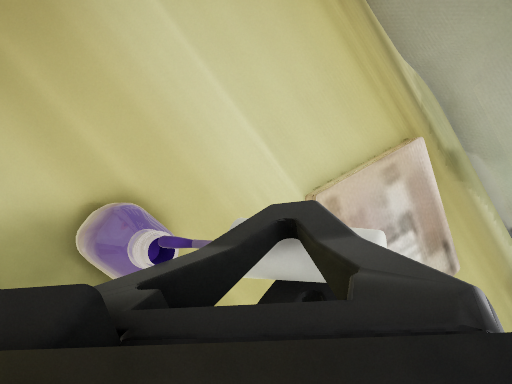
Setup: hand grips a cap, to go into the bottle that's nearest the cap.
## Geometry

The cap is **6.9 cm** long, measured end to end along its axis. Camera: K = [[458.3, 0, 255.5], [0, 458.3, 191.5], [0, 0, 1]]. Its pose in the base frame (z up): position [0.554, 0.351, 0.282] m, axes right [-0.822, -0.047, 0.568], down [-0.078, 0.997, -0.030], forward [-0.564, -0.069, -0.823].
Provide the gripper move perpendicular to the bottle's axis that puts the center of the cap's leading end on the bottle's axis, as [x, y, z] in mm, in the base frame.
[-1.5, 3.4, 0.0]
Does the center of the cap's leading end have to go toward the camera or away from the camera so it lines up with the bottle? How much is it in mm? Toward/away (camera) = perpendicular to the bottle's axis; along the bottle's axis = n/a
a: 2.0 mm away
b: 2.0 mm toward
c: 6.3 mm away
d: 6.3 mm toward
a
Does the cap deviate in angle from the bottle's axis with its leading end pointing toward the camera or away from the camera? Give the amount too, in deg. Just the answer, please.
Toward, 30.9°
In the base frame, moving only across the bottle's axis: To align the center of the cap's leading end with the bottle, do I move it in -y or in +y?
+y
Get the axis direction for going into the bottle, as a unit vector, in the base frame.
[0.00, 0.00, -1.00]
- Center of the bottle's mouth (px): [161, 251]
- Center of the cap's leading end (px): [160, 241]
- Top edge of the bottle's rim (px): [164, 237]
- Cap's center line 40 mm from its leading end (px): [278, 250]
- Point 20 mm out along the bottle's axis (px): [189, 256]
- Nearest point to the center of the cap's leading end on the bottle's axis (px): [164, 252]
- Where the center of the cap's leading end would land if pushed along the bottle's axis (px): [157, 240]
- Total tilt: 31.1°
